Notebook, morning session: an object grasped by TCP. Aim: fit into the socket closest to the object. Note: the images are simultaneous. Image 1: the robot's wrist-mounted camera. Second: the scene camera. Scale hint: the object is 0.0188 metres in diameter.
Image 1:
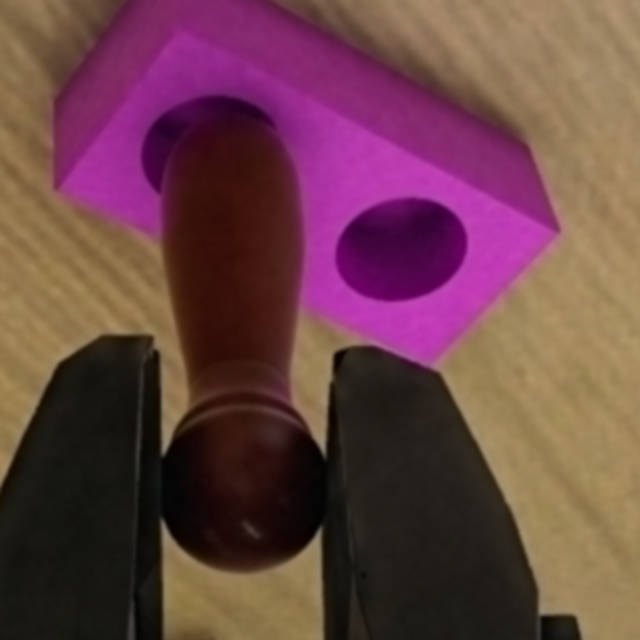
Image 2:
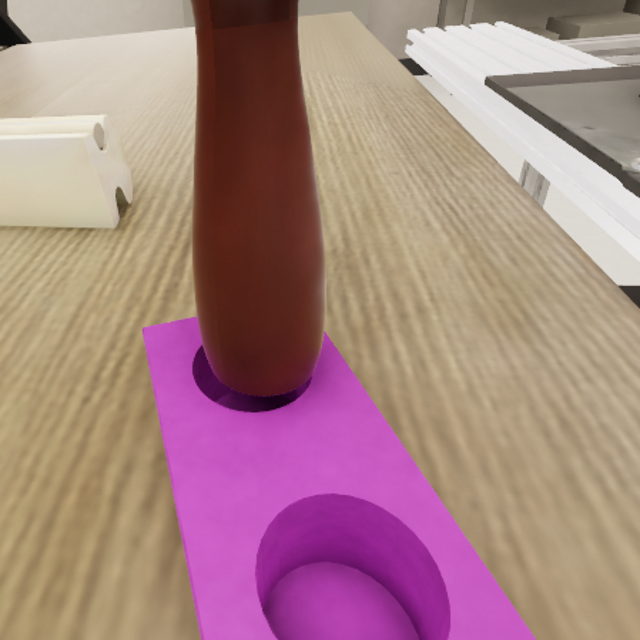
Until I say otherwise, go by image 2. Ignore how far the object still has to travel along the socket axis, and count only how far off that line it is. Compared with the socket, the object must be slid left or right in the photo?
Left
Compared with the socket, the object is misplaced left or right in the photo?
Right
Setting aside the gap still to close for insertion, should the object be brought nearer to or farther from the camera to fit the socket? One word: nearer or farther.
farther
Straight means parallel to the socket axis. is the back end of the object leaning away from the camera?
yes
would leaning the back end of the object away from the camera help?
no
